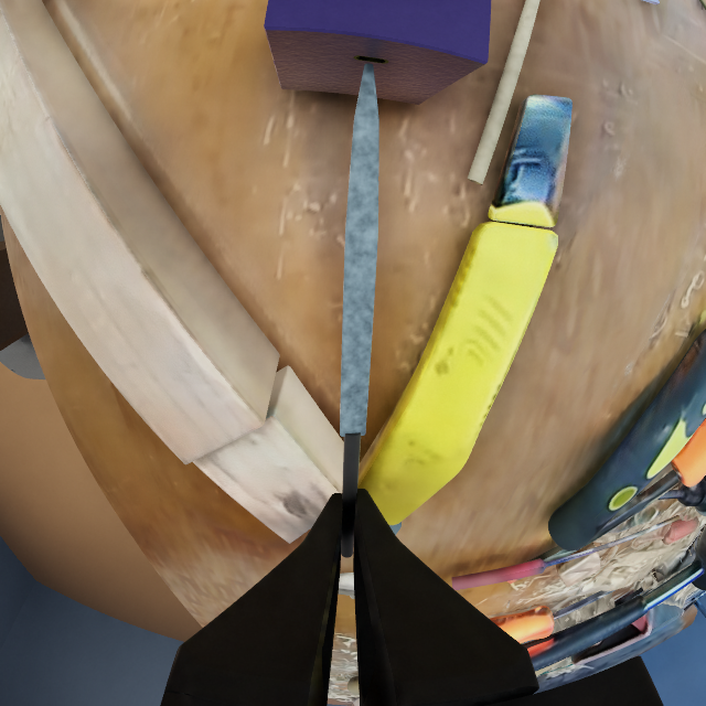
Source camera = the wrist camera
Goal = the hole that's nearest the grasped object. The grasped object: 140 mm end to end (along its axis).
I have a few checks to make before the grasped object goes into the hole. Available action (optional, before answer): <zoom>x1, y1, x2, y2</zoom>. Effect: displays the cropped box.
<zoom>290, 0, 490, 200</zoom>
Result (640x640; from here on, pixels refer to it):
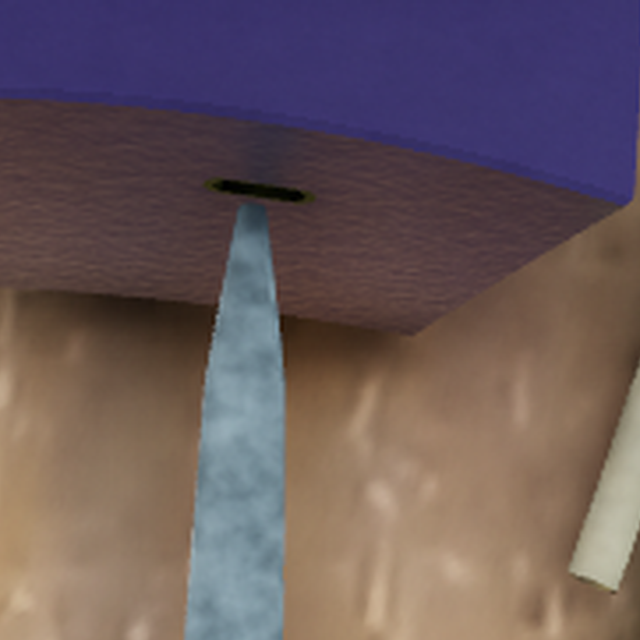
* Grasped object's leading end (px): (252, 207)
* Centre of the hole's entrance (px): (259, 191)
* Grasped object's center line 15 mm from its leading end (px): (243, 427)
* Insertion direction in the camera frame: [0.10, -0.90, -0.43]
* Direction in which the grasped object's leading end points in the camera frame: [0.04, -0.90, -0.43]
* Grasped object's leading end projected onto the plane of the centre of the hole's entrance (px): (253, 192)
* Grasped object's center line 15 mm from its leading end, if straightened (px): (227, 426)
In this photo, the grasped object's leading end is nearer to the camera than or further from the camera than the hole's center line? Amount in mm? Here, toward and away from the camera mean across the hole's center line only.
0 mm
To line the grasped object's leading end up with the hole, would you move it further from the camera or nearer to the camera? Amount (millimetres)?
0 mm
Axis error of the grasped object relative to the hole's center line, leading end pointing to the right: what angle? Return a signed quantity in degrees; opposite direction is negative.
-4
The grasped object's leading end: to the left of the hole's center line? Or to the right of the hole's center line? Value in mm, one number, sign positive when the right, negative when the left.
0
